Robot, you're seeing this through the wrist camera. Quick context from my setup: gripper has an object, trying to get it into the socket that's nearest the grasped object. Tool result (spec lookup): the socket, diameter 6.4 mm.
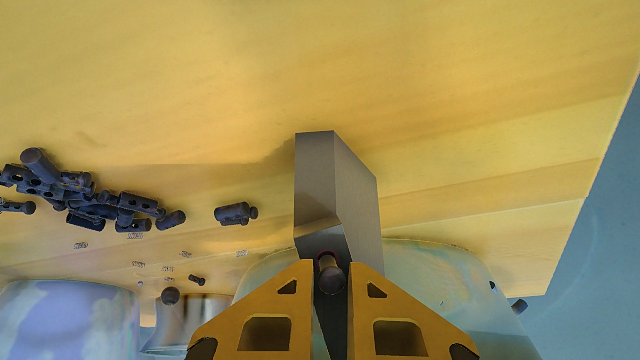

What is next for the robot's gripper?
It's lined up and straight, so guide it straight in.
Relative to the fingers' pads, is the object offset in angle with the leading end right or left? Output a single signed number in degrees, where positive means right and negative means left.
-4
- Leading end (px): [327, 262]
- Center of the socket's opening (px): [327, 261]
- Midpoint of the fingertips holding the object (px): [330, 271]
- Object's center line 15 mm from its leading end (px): [331, 279]
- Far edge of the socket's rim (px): [329, 271]
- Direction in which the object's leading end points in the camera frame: [-0.06, -0.09, 0.99]
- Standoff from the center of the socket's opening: 2.0 mm
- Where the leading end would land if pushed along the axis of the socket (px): [326, 260]
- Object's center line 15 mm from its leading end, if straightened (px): [331, 278]
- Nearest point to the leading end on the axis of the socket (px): [327, 263]
